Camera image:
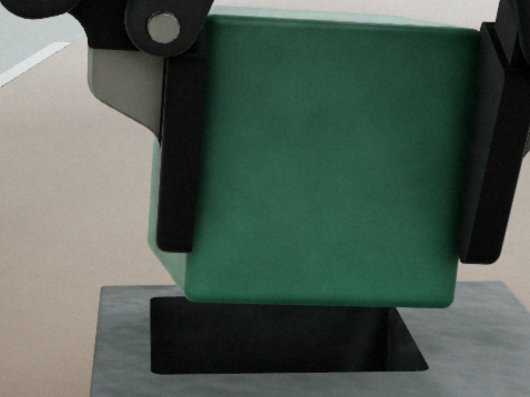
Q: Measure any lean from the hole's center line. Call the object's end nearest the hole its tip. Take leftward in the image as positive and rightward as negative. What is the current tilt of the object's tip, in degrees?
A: 4°
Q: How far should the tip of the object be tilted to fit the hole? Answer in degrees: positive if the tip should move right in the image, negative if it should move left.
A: +4°
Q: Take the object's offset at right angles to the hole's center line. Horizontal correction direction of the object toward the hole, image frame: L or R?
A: L
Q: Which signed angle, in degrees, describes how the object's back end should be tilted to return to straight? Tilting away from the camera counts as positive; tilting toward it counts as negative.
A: -4°
